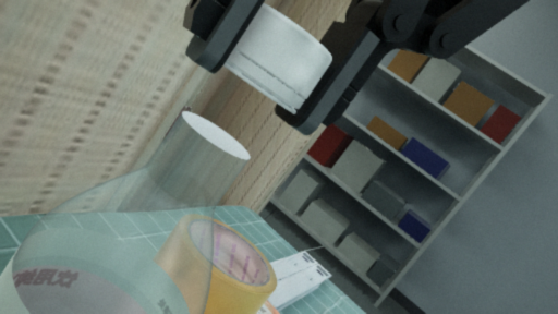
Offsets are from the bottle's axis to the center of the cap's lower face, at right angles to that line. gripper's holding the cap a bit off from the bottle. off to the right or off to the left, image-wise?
to the right
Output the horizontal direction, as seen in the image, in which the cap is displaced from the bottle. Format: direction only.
right
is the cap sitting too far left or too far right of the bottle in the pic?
too far right
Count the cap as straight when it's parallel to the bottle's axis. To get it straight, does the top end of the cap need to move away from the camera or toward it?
Toward
